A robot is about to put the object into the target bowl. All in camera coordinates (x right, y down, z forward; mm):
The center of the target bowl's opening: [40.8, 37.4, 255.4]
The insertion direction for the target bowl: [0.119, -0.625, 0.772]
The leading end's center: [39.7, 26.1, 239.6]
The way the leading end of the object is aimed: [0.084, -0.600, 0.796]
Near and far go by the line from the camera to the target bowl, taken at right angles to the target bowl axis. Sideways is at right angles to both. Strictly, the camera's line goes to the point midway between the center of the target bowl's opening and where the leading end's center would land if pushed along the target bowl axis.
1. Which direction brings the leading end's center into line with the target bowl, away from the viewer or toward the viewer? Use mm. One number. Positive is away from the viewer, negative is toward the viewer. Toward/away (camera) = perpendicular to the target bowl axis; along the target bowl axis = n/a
19
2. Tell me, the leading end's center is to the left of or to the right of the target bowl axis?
right
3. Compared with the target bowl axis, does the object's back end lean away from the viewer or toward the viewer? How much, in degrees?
2 degrees toward
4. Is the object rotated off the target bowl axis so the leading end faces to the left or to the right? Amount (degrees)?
2 degrees left
